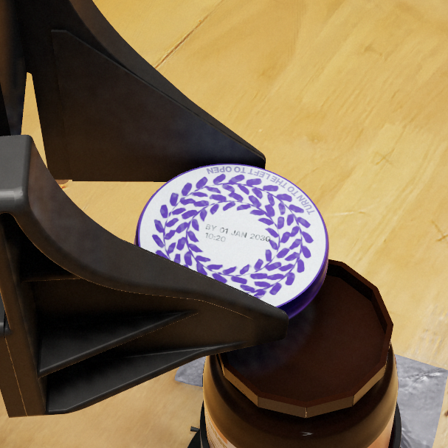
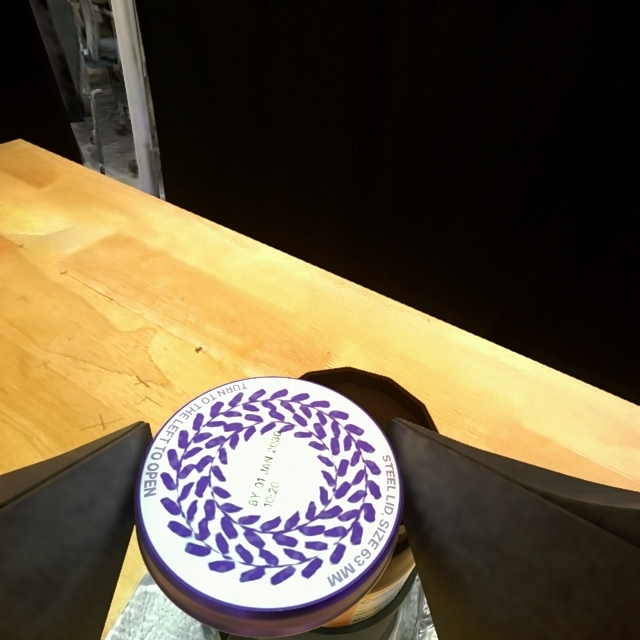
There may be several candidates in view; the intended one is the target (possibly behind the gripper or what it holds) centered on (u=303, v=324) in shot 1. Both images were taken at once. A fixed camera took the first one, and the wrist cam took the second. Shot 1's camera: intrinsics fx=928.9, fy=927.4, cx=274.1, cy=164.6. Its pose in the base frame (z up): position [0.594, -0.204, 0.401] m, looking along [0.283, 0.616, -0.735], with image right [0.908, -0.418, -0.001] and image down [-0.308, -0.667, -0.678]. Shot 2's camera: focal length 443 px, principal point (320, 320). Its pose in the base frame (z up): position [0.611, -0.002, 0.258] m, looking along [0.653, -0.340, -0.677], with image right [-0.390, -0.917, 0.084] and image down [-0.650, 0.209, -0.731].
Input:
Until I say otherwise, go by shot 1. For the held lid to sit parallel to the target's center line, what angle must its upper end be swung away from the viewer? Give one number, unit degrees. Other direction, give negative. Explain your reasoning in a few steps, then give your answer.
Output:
If it were straight, the held lid would be seen about 38° from end-on
It's seen about 36° from end-on
Its upper end leans 38 - 36 = 2° toward the viewer, so its leading end points away from the viewer
Answer: 2
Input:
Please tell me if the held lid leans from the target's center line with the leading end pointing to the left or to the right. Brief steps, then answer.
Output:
Leading end at (231, 250)
10 mm back along its center line: (233, 232)
If it were straight, that would be at (230, 232)
The difference has a component of 3.0 px to the right
At about 2.98 px/mm, that's 3.0 / 2.98 = 1.0 mm
Its upper end leans asin(1.0 / 10) = 6° that way, so its leading end points to the left
Answer: Left
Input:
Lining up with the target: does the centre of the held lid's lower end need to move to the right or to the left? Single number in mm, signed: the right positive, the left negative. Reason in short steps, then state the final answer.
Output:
Leading end at (231, 250), target at (303, 324)
Gap along the axis ≈ 11.6 mm
Pushed straight on, it lands at (232, 270)
Its miss has a component of 70.3 px to the left
Scale that way ≈ 2.9 px/mm
Offset = 70.3 / 2.9 = 24.2 mm
Answer: 24.2
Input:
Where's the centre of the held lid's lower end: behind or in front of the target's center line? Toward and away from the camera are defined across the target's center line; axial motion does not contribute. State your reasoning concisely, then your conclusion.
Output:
Shot 1: leading end at (231, 250), target at (303, 324)
Shot 2: leading end at (272, 488), target at (351, 437)
Let g be the gap along the axis, d the offset away from shot 1's camera, and s the offset to the right in shot 1
s ≈ -24.2 mm
In shot 1 it looks 24.1 mm out along the axis: 0.54 g + 0.84 d + 0.06 s = 24.1
In shot 2 it looks -17.8 mm out along the axis: 0.55 g - 0.2 d + 0.81 s = -17.8
Solving: g = 11.6 mm, d = 22.9 mm
Answer: Behind
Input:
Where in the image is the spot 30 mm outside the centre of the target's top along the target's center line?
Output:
(305, 272)
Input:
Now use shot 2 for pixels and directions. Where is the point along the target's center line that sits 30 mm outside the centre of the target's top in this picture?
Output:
(365, 376)
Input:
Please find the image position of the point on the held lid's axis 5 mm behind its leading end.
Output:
(273, 477)
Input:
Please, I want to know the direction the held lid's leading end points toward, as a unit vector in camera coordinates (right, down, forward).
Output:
[-0.10, 0.79, 0.60]
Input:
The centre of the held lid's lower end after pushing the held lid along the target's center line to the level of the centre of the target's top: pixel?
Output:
(272, 507)
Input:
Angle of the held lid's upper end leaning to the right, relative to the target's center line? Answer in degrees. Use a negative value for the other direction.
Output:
0
